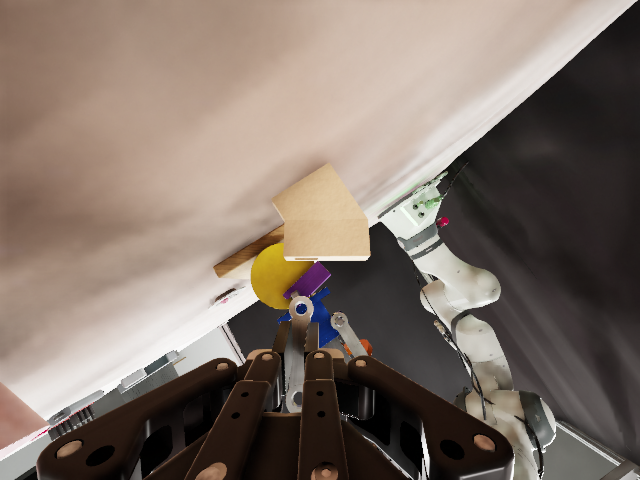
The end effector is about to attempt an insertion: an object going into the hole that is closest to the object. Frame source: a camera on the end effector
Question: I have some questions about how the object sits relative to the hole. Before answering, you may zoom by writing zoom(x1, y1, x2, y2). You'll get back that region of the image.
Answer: zoom(200, 190, 390, 380)
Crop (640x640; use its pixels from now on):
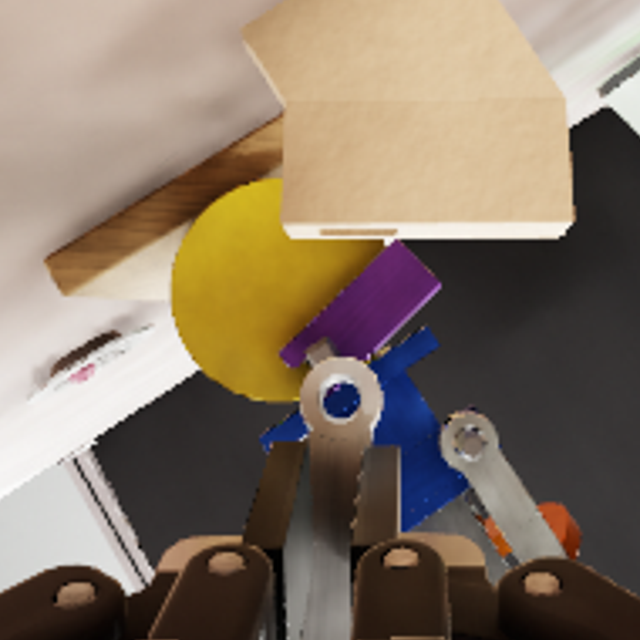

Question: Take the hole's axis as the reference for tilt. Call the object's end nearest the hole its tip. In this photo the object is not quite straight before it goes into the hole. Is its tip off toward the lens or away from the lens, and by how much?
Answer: Away from the lens, 4°

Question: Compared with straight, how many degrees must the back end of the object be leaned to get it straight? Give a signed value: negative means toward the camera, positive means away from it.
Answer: +4°

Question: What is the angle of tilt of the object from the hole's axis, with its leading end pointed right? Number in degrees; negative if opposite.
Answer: 0

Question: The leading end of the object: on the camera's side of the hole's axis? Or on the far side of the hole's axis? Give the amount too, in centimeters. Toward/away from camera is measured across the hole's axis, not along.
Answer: Hard to tell from this view: probably between 1.70 cm to the camera's side and 0.20 cm to the camera's side. I'd look again from closer, or from another side.

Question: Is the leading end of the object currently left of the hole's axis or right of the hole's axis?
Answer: Left

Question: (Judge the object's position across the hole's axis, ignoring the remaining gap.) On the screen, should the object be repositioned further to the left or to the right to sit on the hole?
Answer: It should be repositioned further to the right.

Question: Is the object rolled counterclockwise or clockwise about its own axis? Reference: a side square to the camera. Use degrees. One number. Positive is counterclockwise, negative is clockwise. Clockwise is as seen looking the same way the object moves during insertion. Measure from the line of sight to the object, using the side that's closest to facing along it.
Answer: 4

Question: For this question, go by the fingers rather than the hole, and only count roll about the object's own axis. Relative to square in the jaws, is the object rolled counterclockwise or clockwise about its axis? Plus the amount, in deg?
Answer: 0 degrees

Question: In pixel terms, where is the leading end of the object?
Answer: x=342, y=358

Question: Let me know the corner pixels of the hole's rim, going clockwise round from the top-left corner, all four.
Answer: x=315, y=228, x=398, y=228, x=398, y=235, x=319, y=235

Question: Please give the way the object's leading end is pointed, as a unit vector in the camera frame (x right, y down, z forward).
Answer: [0.00, -0.93, 0.35]

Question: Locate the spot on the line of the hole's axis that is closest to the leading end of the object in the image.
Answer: x=356, y=360

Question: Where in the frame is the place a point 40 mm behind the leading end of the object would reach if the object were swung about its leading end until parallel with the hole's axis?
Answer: x=339, y=577

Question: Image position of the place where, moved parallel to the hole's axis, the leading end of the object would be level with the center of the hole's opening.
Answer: x=344, y=227

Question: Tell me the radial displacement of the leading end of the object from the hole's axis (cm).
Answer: 0.50 cm
